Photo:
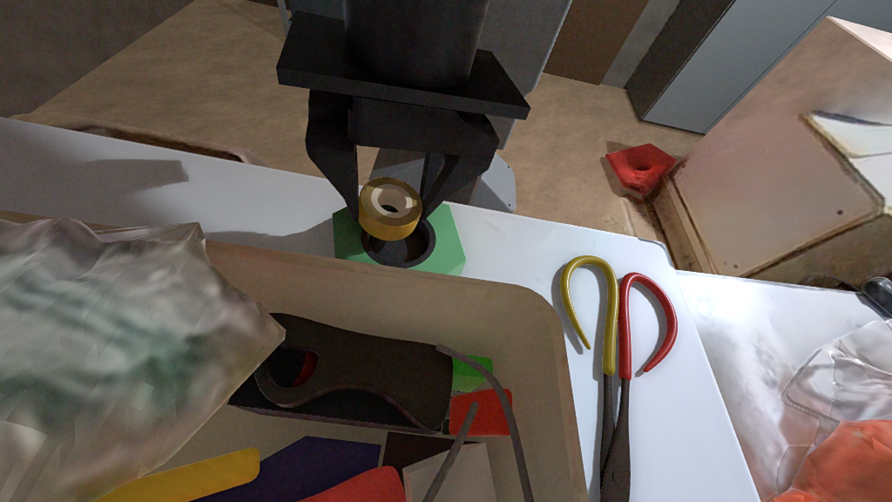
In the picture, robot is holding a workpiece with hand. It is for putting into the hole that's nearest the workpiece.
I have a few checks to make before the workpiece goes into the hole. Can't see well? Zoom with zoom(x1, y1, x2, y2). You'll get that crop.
zoom(320, 150, 470, 300)
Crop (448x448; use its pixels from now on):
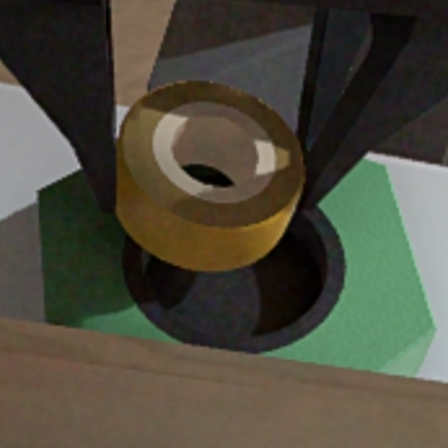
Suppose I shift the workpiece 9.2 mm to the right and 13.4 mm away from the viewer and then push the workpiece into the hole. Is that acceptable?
No. That move goes the wrong way. Swing the workpiece's rear end 9.5° to the left and 3.3° away from the viewer, pivoting on its lower end. Shift the workpiece 9.2 mm to the right and 13.4 mm toward the viewer. Then guide it straight in.
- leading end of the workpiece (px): [201, 197]
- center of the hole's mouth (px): [236, 258]
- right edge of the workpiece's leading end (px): [286, 211]
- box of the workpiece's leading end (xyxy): [110, 126, 286, 274]
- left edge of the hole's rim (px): [141, 253]
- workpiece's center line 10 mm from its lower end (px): [208, 173]
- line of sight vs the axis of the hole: 35.4°
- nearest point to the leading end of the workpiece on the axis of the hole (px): [237, 244]
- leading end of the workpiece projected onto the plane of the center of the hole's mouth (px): [200, 212]
